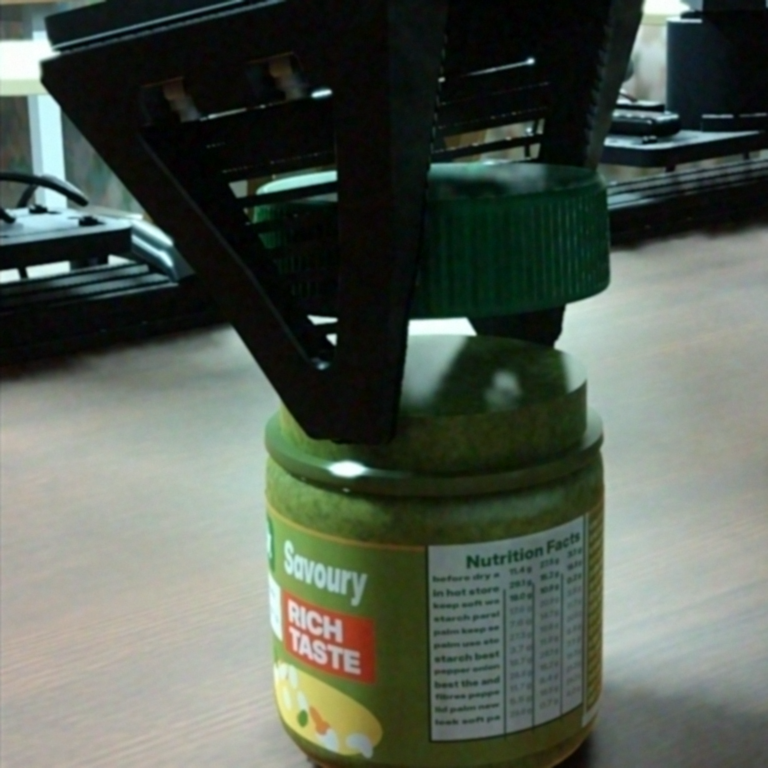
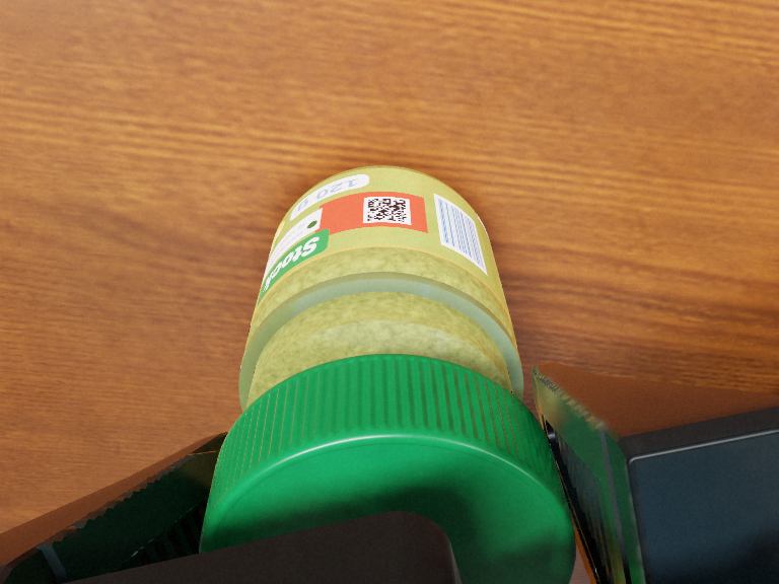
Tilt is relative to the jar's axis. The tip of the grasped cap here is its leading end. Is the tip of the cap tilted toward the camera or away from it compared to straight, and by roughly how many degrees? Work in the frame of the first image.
Toward the camera, 2°

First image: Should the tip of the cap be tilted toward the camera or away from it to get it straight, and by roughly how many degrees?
Away from the camera, 2°
